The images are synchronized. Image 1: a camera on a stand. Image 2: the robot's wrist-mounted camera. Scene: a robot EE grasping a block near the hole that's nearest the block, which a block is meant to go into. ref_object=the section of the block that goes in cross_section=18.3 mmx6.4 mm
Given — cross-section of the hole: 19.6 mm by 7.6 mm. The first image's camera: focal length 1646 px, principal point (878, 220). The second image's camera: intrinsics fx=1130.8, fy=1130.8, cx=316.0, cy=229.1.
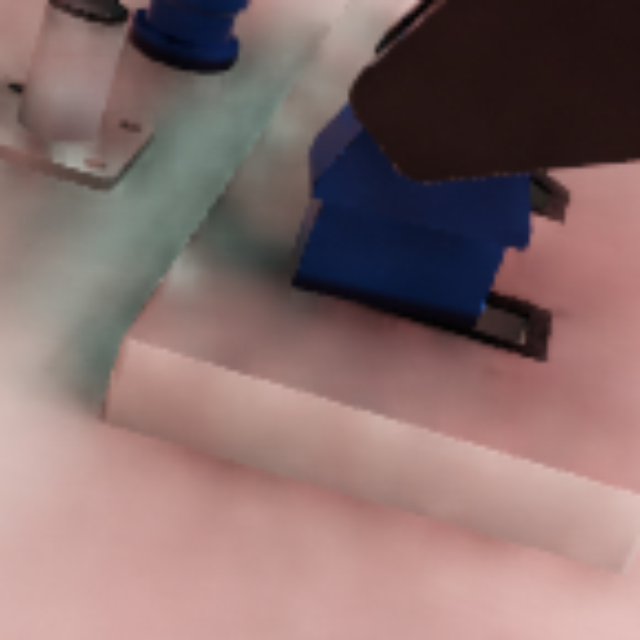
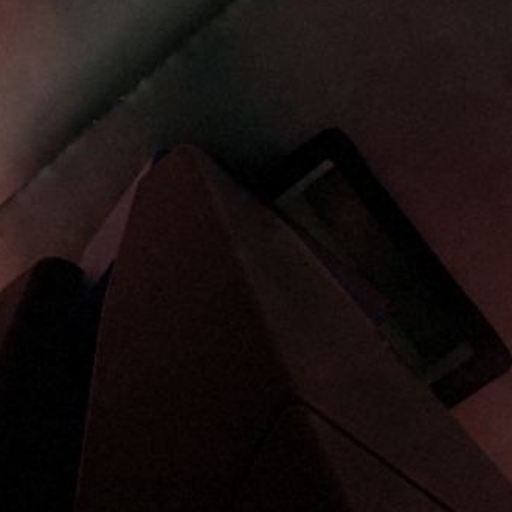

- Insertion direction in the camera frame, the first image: [-0.40, 0.86, 0.32]
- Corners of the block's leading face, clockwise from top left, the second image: (221, 157), (395, 307), (346, 364), (177, 217)
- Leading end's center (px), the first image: (383, 292)
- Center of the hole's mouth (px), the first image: (436, 299)
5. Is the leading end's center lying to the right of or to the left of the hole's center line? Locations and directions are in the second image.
Left
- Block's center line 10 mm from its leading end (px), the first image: (415, 207)
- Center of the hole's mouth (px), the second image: (366, 281)
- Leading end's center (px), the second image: (284, 261)
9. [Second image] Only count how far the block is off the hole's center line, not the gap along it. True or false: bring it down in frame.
True
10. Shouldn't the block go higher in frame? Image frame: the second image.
No
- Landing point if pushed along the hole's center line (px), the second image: (288, 258)
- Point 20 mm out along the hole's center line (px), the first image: (500, 130)
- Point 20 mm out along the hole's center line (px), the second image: (288, 348)
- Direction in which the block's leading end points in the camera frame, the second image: [0.27, -0.18, 0.94]
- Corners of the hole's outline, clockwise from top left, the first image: (349, 253), (531, 313), (524, 346), (336, 285)
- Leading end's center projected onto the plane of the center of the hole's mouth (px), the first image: (380, 301)
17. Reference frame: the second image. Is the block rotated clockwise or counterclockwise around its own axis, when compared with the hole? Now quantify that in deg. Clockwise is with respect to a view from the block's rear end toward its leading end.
13 degrees counterclockwise
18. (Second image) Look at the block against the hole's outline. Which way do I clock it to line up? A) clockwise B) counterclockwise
A
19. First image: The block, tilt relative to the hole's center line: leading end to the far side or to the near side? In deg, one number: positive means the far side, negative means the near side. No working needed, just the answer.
0
